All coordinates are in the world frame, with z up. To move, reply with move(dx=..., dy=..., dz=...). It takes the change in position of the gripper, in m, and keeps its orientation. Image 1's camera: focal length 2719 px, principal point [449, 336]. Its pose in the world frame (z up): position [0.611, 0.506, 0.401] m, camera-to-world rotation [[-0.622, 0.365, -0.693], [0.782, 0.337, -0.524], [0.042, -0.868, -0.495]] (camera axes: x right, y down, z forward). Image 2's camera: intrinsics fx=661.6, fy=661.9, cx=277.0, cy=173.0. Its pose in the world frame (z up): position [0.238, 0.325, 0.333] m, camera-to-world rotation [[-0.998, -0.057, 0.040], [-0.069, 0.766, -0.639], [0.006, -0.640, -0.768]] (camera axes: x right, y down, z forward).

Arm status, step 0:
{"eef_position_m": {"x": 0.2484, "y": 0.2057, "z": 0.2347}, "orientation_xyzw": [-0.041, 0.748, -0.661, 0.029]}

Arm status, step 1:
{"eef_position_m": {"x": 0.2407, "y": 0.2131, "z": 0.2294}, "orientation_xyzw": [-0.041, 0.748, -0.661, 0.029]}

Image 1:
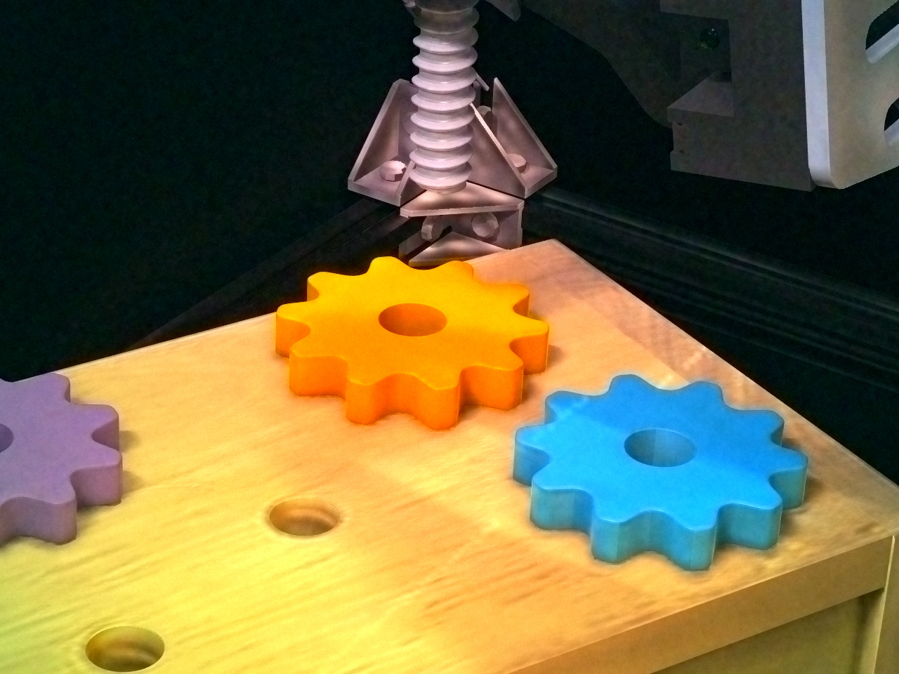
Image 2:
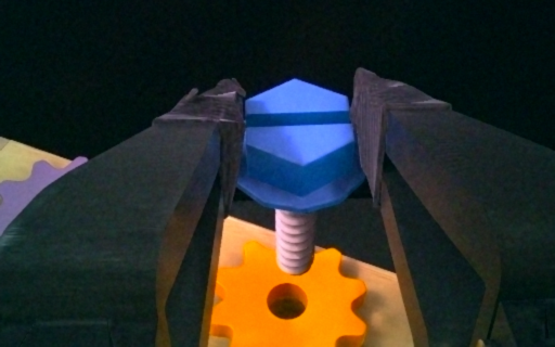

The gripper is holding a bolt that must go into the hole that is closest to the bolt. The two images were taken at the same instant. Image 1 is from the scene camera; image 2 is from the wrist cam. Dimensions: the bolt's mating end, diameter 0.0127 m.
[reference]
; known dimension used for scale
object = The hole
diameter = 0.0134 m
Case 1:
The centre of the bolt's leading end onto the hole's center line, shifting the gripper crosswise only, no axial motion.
move(dx=0.0020, dy=-0.0032, dz=0.0000)

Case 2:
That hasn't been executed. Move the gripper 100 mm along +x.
move(dx=0.1000, dy=0.0000, dz=0.0000)

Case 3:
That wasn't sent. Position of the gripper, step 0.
{"x": 0.2484, "y": 0.2057, "z": 0.2347}
